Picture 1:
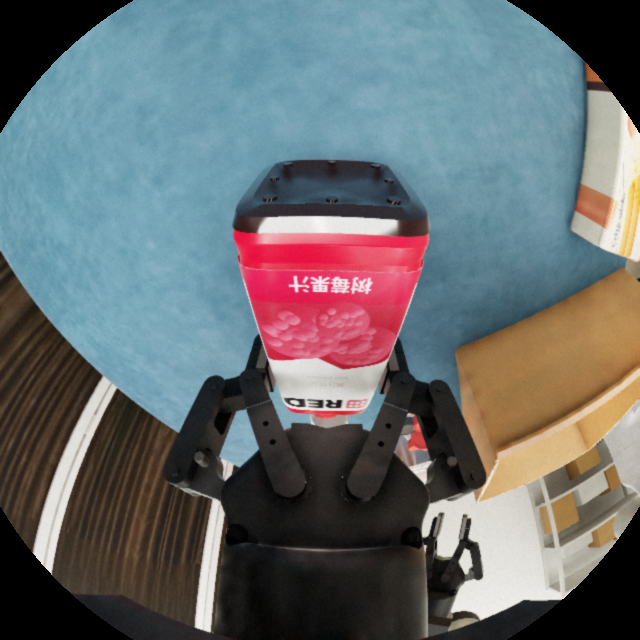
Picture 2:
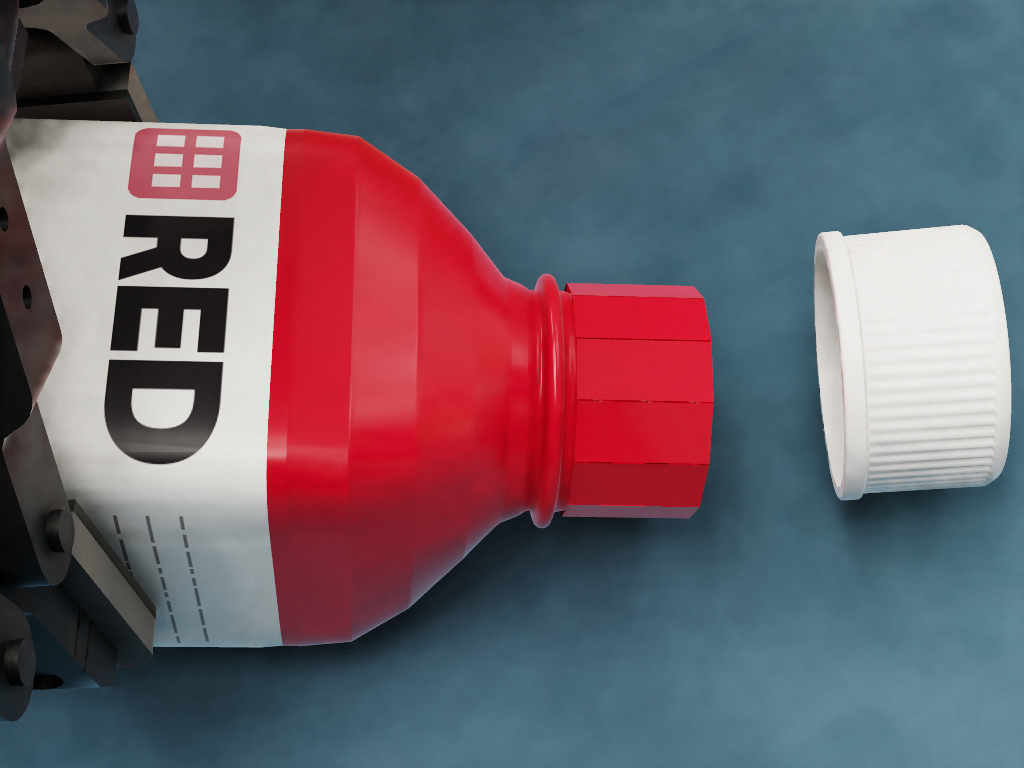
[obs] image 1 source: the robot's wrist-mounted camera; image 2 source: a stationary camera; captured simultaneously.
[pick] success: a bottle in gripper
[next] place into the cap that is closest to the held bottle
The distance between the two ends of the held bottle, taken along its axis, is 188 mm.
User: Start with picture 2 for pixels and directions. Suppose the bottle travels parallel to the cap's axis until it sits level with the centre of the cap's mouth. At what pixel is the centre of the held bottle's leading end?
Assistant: (831, 391)
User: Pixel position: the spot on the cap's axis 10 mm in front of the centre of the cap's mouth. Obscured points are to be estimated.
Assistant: (758, 372)
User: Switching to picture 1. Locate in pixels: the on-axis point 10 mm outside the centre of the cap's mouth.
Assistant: (330, 407)
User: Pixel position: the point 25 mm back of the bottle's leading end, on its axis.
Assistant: (326, 390)
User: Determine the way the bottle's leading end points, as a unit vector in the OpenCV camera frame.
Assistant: [0.01, 0.64, 0.77]
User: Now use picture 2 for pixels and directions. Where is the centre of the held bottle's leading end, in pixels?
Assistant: (691, 402)
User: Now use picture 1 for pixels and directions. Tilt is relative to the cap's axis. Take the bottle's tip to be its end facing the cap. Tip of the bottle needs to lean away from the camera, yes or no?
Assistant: No
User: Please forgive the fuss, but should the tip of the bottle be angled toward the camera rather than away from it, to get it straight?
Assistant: Yes
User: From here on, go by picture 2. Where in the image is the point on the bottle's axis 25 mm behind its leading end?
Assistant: (518, 399)
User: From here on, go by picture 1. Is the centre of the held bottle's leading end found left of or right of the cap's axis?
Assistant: Left
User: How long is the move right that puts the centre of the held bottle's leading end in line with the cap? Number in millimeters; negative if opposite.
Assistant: 4.0
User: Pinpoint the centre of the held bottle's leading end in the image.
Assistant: (325, 401)
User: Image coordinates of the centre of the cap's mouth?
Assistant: (329, 412)
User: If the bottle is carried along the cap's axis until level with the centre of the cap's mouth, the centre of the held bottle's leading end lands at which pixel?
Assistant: (325, 412)
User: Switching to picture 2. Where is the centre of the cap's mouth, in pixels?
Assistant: (828, 367)
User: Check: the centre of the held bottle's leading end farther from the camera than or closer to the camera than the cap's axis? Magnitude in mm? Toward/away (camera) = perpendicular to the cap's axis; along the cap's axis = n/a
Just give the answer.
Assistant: 1.9 mm closer
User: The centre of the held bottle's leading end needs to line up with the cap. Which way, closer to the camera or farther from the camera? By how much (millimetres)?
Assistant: 1.9 mm farther
